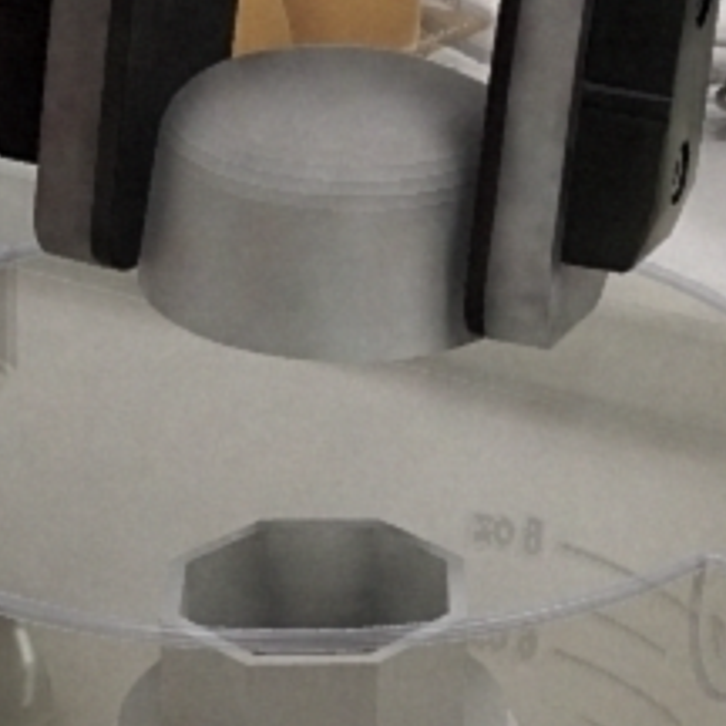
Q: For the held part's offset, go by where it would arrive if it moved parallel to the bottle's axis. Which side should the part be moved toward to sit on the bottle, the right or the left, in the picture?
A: left
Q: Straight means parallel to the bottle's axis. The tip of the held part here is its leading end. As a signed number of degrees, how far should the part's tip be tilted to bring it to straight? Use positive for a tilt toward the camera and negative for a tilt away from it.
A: +3°
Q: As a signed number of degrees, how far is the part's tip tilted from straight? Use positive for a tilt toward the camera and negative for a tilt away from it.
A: -3°
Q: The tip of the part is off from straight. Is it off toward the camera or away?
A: away
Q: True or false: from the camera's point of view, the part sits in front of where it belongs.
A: False
